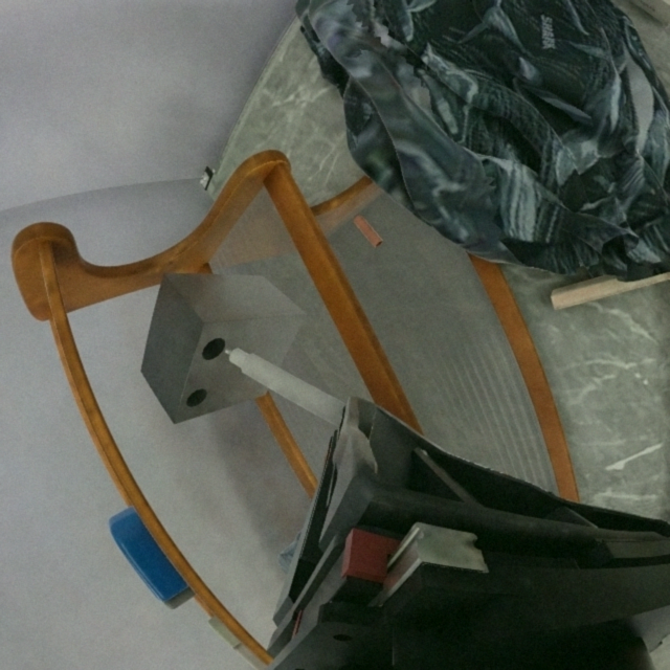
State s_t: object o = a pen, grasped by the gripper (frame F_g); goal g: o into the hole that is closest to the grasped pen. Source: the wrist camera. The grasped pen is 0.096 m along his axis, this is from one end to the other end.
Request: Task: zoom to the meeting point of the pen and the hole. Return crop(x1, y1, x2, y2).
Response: crop(160, 290, 300, 430)
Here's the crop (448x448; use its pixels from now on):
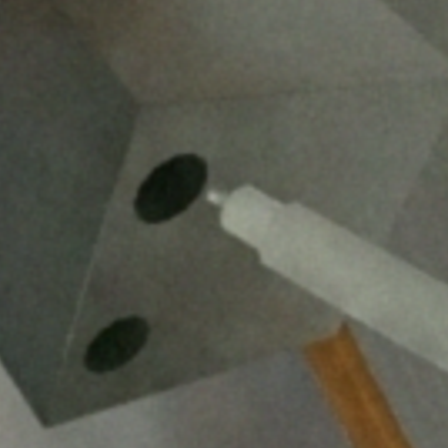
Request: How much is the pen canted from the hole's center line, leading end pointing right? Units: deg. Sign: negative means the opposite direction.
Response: -15
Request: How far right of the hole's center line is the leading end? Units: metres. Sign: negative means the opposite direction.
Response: +0.0043
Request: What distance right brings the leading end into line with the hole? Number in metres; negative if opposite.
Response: -0.0043
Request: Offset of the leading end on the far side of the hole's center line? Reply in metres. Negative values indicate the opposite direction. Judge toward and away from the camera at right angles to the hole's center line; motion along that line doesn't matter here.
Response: -0.0058
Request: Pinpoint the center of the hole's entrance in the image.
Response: (171, 189)
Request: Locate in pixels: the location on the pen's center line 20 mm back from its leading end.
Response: (313, 252)
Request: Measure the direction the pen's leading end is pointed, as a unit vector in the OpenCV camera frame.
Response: [-0.86, -0.40, 0.32]
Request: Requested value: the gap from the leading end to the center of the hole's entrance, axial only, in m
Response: 0.0089
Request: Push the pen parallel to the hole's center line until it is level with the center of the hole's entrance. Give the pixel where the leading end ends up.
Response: (177, 154)
